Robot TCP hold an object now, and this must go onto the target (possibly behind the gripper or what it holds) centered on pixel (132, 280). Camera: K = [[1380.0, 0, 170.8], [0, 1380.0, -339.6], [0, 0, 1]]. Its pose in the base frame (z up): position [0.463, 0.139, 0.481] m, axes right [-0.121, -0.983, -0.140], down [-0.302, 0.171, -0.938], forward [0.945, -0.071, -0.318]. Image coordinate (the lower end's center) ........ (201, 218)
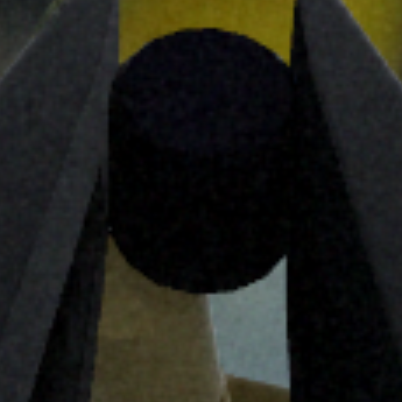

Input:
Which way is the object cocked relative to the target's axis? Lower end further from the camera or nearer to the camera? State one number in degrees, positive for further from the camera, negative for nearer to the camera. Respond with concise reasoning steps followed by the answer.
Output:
If it were straight, the object would be seen about 50° from end-on
It's seen about 41° from end-on
Its top leans 50 - 41 = 9° nearer to the camera, so its lower end points further from the camera
Answer: 9
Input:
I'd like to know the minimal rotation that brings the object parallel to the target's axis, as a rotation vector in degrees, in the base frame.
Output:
[-8, 9, 0]
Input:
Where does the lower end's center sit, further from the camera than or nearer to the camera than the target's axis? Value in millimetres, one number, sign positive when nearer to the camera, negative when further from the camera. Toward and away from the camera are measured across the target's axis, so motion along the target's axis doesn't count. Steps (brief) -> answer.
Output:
Lower end at (201, 218), target at (132, 280)
Gap along the axis ≈ 2.6 mm
Pushed straight on, it lands at (205, 244)
Its miss has a component of 20.5 px further from the camera
Scale that way ≈ 9.05 px/mm
Offset = 20.5 / 9.05 = 2.3 mm
Answer: -2.3
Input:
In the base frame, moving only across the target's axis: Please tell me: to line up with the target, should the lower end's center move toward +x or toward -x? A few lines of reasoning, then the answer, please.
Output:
Move to the right ≈ -6.2 mm, along [0.01, -1.00, 0.00]
Move further from the camera ≈ -2.3 mm, along [1.00, 0.01, 0.00]
x: -6.2 × 0.01 + -2.3 × 1.0 = -2.4 mm
Answer: -x
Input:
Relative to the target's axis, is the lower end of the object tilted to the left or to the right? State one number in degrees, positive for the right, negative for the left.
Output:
-8
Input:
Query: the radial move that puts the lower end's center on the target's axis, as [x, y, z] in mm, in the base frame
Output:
[-2.3, 6.2, 0.0]
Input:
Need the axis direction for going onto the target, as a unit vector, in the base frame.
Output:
[0.00, 0.00, -1.00]
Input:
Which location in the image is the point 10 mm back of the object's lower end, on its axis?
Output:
(205, 126)
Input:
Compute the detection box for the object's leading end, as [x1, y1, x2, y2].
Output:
[107, 147, 296, 299]
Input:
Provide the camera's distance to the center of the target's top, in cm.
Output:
12.0 cm
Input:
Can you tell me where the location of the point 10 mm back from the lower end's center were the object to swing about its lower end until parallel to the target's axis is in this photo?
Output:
(184, 114)
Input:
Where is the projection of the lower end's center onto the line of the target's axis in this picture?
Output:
(127, 254)
